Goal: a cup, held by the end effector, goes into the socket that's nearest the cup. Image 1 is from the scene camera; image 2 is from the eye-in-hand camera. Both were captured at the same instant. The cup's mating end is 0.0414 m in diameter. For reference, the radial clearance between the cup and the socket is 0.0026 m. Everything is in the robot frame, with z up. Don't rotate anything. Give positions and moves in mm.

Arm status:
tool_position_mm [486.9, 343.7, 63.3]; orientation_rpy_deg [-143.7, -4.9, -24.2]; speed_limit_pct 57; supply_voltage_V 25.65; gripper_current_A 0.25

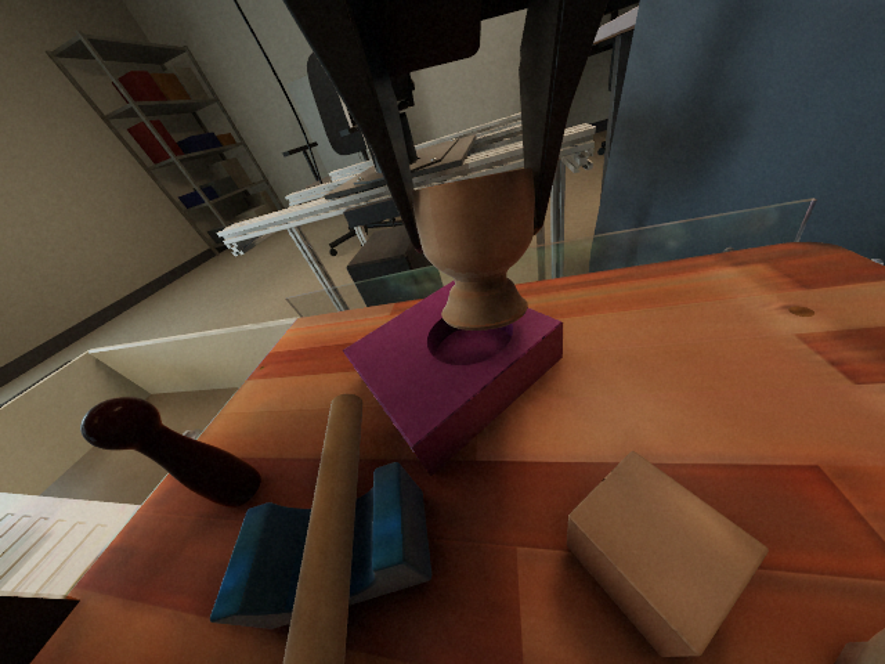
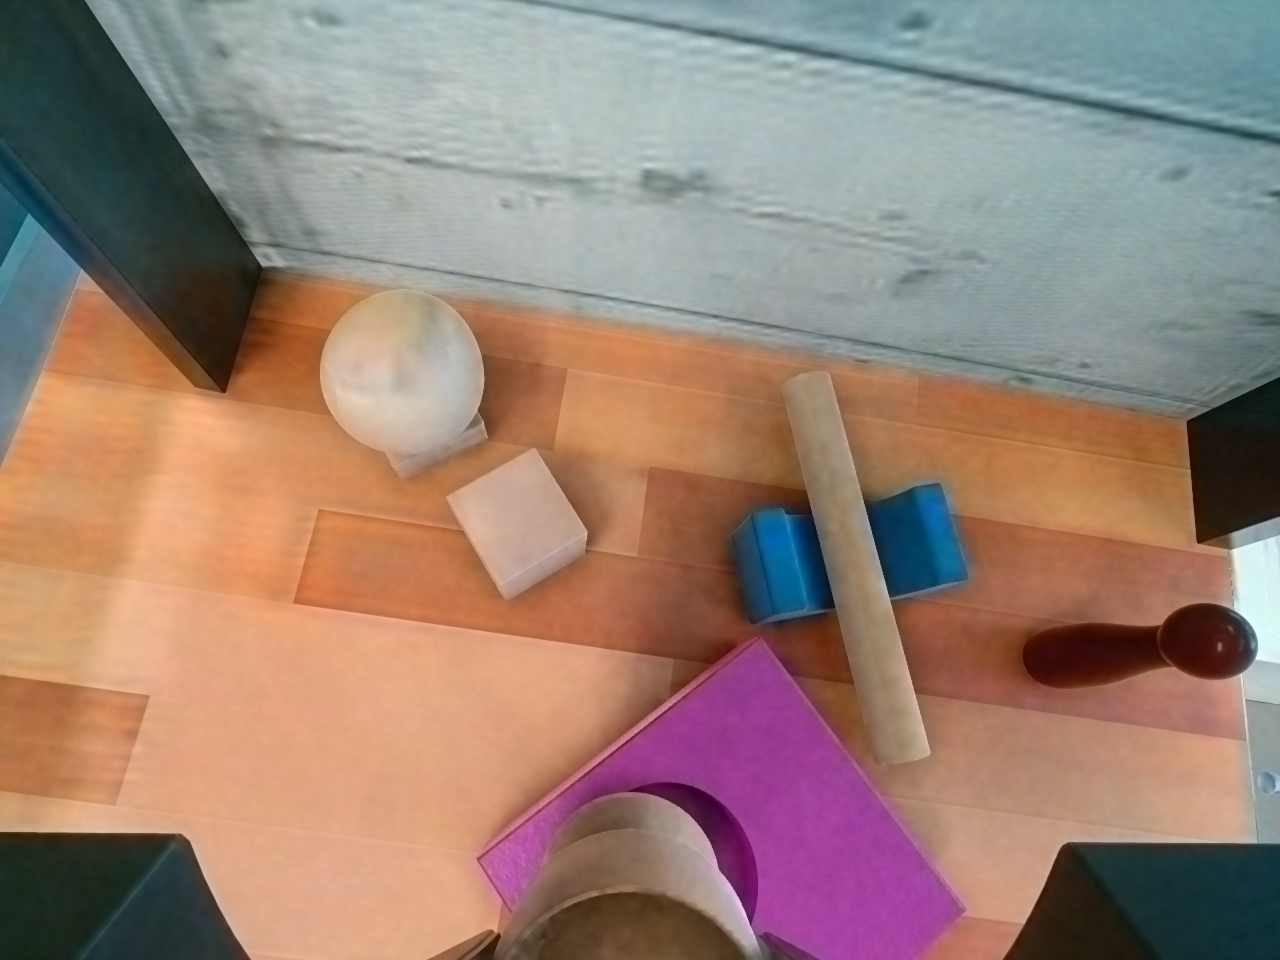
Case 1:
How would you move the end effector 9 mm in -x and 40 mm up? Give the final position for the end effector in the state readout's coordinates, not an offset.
[477.9, 343.7, 103.3]
